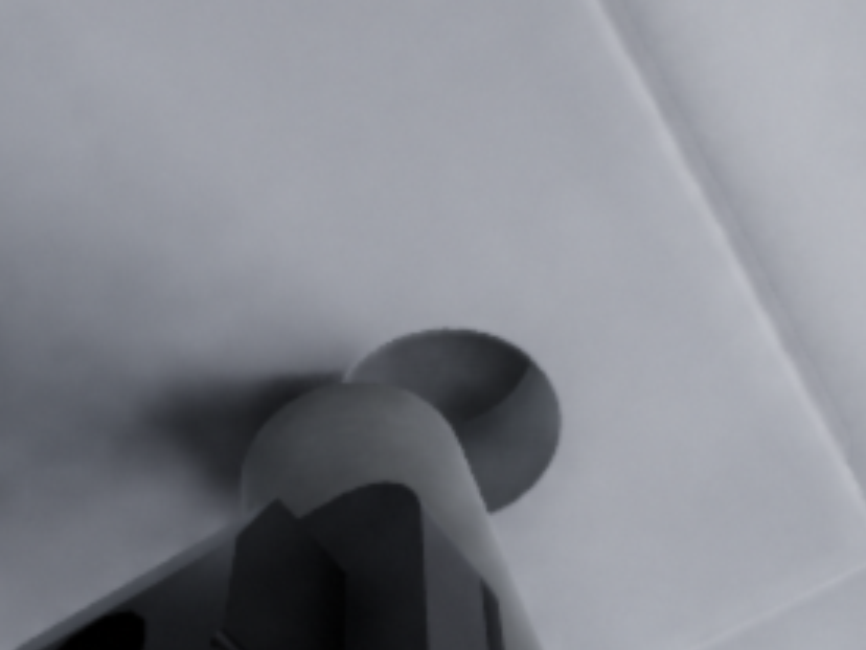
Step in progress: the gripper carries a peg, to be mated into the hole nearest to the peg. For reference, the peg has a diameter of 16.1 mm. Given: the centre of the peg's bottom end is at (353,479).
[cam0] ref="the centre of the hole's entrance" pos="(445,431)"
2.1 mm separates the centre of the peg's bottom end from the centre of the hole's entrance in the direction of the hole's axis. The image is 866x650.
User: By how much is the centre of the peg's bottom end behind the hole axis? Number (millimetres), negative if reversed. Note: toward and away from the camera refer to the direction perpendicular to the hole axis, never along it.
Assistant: +2
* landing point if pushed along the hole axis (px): (353,463)
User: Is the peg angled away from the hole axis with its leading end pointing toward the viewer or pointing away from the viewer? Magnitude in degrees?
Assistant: 5° away
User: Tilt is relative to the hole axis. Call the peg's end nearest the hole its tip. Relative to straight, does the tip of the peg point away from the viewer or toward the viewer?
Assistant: away
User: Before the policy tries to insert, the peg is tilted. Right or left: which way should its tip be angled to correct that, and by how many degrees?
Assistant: Right, 7 degrees
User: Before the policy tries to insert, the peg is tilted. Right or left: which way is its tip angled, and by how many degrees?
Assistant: Left, 7 degrees
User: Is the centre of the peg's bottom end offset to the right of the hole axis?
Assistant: no
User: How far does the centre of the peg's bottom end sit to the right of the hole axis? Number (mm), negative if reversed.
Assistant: -7
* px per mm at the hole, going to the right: 13.7
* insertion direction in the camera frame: [-0.10, -0.60, 0.79]
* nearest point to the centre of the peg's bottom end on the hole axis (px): (447,448)
